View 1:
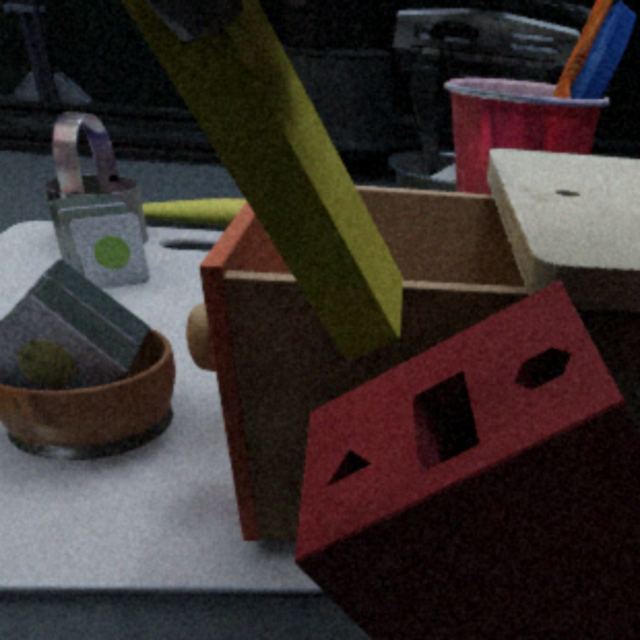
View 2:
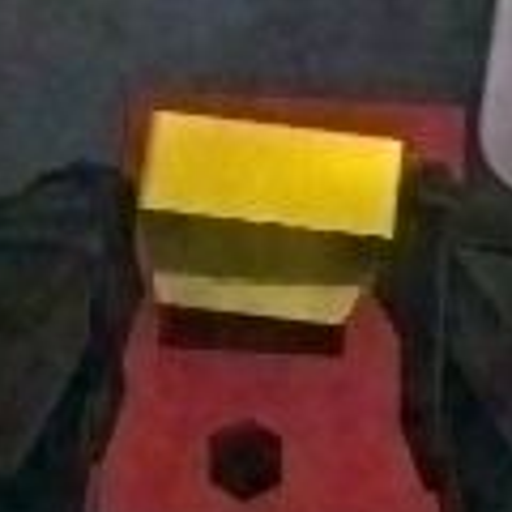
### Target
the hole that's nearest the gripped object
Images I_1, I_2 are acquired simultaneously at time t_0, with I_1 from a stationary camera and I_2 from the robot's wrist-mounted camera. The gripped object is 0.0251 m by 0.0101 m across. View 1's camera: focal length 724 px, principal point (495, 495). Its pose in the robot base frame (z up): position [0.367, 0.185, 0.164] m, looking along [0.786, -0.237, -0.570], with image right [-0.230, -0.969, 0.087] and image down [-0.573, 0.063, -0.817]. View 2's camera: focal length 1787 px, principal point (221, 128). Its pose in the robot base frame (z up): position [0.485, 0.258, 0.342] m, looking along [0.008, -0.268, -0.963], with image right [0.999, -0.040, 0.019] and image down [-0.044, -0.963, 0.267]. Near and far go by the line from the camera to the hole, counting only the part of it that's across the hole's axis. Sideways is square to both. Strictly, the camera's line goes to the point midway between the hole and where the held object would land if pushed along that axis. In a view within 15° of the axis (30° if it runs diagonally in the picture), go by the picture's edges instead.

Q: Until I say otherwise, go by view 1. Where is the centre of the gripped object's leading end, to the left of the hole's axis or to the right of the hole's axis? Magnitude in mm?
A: Right, 0.2 mm

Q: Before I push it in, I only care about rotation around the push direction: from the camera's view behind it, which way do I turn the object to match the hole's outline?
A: Counterclockwise

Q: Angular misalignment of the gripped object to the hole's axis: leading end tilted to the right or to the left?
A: Left

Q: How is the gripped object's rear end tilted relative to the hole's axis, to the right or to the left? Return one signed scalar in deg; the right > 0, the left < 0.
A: +4

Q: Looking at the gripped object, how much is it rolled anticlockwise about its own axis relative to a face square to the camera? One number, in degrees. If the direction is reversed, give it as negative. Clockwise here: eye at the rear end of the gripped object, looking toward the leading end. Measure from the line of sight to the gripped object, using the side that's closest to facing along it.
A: -15

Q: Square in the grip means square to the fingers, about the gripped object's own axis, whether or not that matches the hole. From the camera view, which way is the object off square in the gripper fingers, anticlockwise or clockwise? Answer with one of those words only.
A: clockwise

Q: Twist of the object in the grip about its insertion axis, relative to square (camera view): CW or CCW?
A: CW
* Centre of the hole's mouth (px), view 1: (443, 418)
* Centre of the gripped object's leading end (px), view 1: (378, 319)
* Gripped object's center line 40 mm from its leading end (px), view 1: (244, 84)
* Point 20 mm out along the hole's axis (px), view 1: (389, 338)
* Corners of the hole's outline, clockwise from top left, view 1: (411, 397), (463, 370), (479, 444), (419, 473)
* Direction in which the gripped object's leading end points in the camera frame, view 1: [0.38, 0.69, 0.61]
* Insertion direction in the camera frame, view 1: [0.44, 0.66, 0.61]
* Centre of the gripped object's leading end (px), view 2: (252, 278)
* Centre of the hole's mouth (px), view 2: (252, 310)
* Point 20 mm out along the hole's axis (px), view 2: (254, 283)
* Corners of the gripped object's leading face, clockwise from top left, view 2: (166, 232), (348, 255), (340, 325), (156, 302)
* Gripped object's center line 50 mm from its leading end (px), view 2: (262, 216)
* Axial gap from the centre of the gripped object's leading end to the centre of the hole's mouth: 24.3 mm
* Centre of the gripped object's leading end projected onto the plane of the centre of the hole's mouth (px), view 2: (251, 311)
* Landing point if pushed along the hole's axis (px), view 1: (444, 418)
